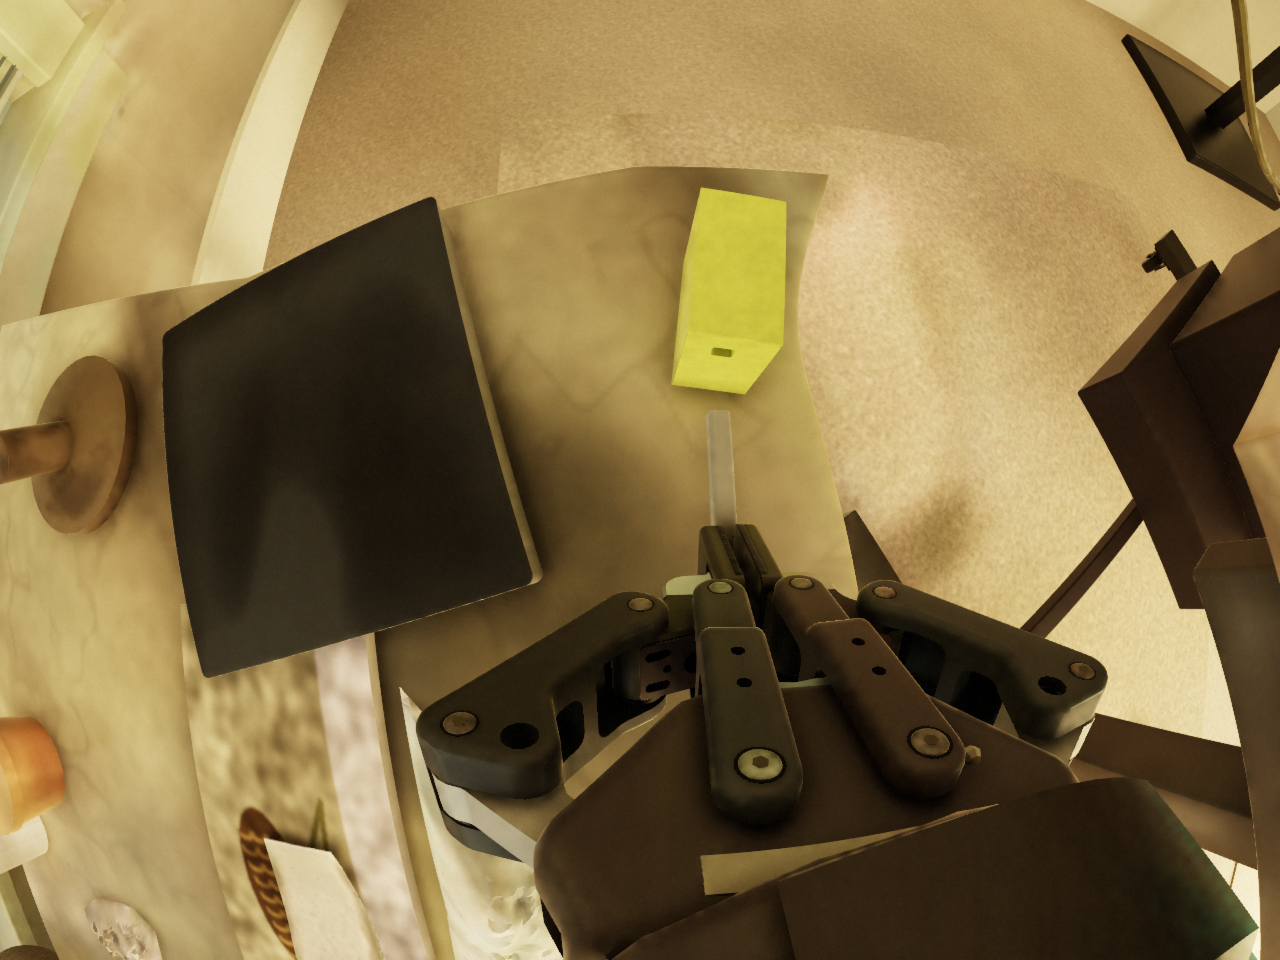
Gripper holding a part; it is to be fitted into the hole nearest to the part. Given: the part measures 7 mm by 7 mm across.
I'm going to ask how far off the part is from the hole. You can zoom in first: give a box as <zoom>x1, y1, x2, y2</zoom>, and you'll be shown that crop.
<zoom>630, 320, 840, 530</zoom>
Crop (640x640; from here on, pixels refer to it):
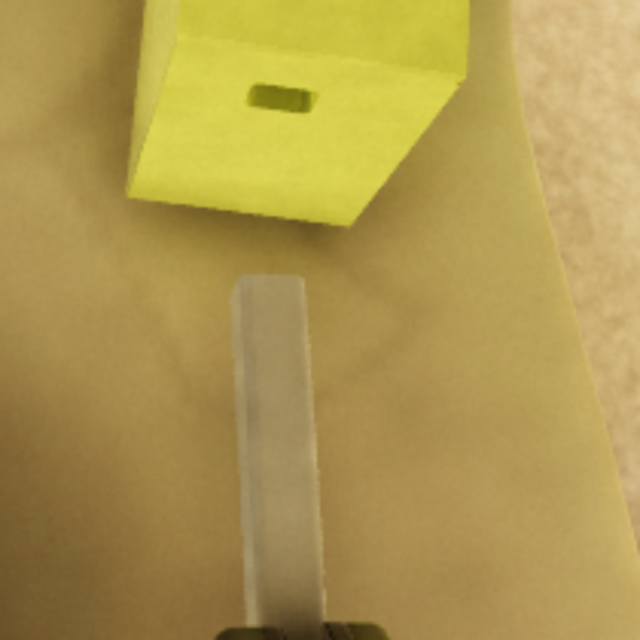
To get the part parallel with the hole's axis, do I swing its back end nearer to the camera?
No
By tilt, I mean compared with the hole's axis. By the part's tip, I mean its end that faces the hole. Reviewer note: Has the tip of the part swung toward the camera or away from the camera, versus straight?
The tip has swung 9° away from the camera.
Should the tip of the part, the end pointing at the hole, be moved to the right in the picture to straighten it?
Yes
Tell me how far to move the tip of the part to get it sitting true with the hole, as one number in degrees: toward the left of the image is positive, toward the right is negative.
-8°
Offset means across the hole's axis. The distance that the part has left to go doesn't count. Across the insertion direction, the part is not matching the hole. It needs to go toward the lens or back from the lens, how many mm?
Back from the lens, 4.5 mm.
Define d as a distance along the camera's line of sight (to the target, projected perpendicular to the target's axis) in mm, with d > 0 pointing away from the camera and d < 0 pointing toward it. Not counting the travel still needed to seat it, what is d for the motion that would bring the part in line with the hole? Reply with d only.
4.5
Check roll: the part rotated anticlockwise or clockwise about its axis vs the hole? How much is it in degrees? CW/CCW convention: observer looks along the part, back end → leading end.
Clockwise, 2 degrees
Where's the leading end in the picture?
(266, 288)
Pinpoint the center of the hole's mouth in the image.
(281, 98)
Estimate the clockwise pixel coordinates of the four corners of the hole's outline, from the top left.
(253, 82), (322, 91), (308, 115), (242, 105)
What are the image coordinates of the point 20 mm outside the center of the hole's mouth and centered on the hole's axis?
(267, 270)
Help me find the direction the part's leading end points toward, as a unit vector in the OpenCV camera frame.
[-0.01, -0.95, 0.30]
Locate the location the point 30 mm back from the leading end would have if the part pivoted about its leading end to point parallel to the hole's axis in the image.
(240, 570)
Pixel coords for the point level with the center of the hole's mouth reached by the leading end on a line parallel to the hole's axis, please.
(283, 84)
